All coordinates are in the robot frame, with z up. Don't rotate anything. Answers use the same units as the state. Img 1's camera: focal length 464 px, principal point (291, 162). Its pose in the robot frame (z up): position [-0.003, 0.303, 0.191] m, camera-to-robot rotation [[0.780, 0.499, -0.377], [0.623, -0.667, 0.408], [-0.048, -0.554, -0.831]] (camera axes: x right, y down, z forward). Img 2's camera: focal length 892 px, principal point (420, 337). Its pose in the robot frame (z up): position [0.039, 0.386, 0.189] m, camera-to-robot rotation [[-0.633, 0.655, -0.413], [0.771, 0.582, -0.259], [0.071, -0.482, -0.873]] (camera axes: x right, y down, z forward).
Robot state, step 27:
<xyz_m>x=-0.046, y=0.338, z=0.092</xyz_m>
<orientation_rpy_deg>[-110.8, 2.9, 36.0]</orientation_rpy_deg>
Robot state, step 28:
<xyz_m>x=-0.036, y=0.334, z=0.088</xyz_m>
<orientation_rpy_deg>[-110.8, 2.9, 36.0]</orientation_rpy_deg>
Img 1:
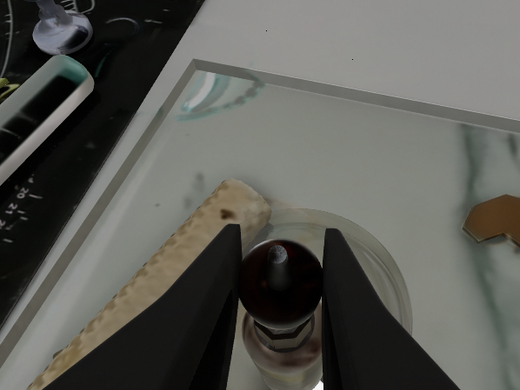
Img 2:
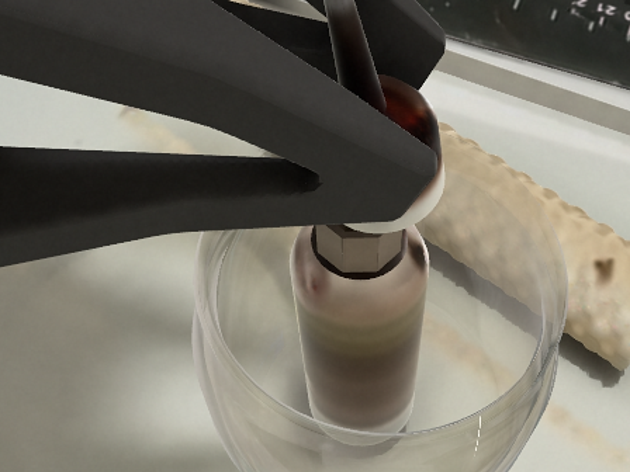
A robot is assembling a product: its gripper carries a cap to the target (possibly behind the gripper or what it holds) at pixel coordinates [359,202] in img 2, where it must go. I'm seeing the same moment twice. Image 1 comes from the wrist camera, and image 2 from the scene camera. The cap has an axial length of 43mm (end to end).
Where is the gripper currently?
x=-0.036, y=0.334, z=0.088

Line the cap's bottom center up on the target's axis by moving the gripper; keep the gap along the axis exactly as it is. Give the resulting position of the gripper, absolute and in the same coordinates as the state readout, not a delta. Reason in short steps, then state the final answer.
Now at x=-0.036, y=0.334, z=0.088
Move by x=0.002, y=-0.003, z=0.000
x: -0.036 + 0.002 = -0.034
y: 0.334 - 0.003 = 0.331
z: 0.088 + 0.000 = 0.088
Answer: x=-0.034, y=0.331, z=0.088

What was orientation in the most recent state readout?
[-110.8, 2.9, 36.0]
